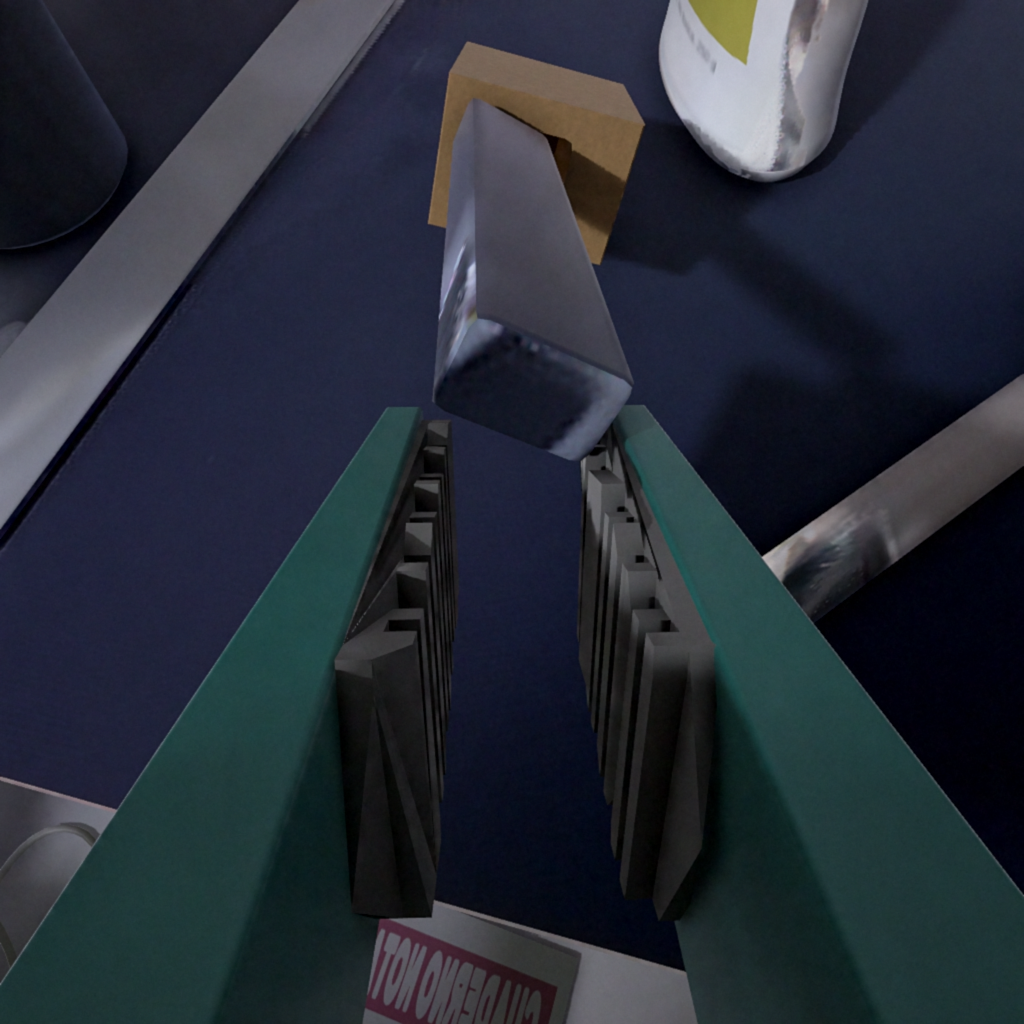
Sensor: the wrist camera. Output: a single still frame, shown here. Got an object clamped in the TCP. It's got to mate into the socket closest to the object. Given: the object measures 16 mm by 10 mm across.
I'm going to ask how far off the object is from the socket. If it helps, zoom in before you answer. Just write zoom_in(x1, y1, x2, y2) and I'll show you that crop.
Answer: zoom_in(360, 0, 600, 240)
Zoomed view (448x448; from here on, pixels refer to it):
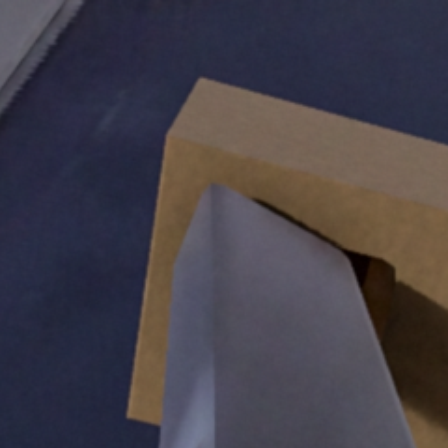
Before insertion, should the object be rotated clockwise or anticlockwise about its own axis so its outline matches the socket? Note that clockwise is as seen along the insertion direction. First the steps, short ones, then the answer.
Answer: Across its leading end, its midline runs from (187, 227) to (330, 305)
Matched to the socket, that would run from (182, 248) to (337, 285)
So it's rolled about 14° clockwise
=> anticlockwise
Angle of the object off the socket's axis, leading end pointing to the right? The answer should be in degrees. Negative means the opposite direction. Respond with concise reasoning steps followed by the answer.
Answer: Leading end at (260, 266)
30 mm back along its center line: (272, 354)
If it were straight, that would be at (246, 355)
The difference has a component of 26.1 px to the right
At about 12.05 px/mm, that's 26.1 / 12.05 = 2.2 mm
Its back end leans asin(2.2 / 30) = 4° that way, so its leading end points to the left
=> -4
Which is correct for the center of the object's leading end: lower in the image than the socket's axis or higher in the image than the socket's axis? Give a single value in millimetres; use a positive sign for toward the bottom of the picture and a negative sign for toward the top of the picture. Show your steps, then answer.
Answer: Leading end at (260, 266), socket at (299, 305)
Gap along the axis ≈ 3.8 mm
Pushed straight in, it lands at (262, 258)
Its miss has a component of 47.4 px toward the top of the picture
Scale that way ≈ 10.59 px/mm
Offset = 47.4 / 10.59 = 4.5 mm
=> -4.5
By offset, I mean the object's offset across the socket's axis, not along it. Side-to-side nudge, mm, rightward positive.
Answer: 3.9 mm
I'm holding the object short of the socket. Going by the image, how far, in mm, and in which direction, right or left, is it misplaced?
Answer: 3.9 mm, left
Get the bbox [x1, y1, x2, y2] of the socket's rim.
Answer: [202, 217, 401, 387]
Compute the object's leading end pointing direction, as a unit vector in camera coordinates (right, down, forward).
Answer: [-0.05, -0.65, 0.76]
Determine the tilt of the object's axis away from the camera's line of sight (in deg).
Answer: 12
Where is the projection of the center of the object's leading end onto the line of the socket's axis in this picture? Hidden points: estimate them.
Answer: (299, 315)
